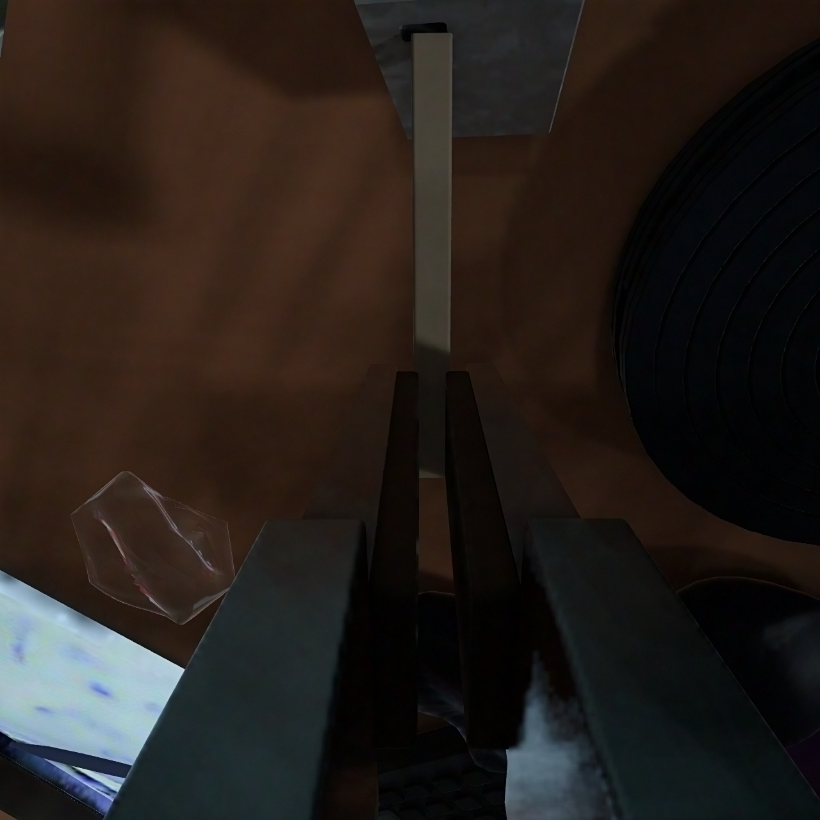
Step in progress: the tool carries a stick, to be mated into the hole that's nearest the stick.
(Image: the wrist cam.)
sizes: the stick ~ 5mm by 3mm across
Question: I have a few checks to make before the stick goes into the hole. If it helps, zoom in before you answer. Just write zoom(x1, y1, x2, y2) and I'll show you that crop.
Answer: zoom(280, 0, 580, 300)
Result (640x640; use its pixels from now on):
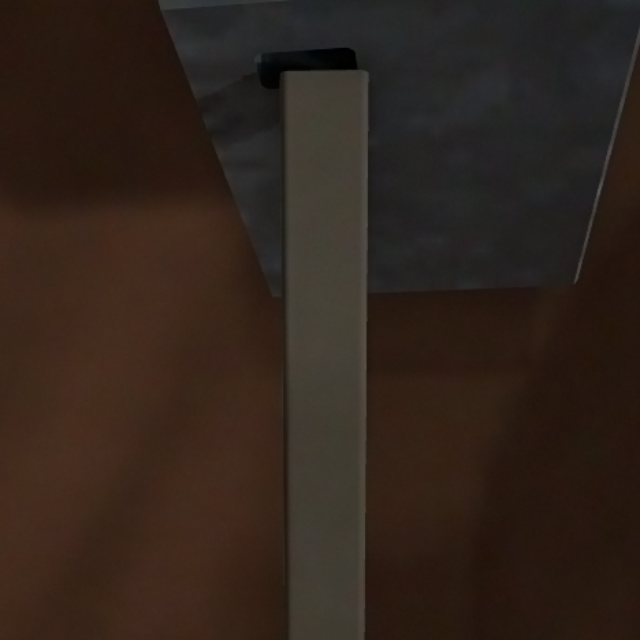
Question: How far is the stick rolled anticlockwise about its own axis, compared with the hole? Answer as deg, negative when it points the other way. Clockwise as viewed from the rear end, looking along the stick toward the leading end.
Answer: -8
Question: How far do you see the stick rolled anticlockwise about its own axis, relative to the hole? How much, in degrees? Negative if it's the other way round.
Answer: -8
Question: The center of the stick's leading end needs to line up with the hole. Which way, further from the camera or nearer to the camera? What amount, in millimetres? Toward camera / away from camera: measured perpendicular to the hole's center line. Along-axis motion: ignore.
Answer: 0.2 mm nearer
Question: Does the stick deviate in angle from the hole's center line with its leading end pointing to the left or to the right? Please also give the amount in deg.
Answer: 1° left
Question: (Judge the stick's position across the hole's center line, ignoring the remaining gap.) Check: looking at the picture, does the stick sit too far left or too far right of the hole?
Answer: Too far right
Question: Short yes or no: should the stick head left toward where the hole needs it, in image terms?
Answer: Yes
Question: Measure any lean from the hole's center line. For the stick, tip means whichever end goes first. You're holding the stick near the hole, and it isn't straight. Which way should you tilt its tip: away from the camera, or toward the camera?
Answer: away
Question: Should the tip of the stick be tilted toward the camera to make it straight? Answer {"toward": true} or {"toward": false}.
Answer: {"toward": false}
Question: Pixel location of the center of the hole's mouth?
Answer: [307, 68]
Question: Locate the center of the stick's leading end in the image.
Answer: [323, 80]
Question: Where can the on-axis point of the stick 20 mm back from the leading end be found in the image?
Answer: [323, 449]
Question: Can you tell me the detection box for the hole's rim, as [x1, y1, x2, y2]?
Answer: [252, 46, 359, 89]
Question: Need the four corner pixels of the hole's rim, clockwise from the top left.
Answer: [252, 53], [354, 46], [359, 83], [262, 89]
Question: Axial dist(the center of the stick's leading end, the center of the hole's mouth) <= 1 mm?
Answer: yes
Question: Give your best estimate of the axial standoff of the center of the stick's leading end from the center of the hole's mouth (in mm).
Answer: 0.5
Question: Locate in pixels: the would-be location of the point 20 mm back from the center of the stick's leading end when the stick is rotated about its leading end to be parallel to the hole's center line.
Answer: [318, 440]
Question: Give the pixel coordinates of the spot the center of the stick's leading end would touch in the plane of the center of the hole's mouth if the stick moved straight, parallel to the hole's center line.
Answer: [323, 70]
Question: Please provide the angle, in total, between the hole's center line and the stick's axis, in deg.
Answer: 8
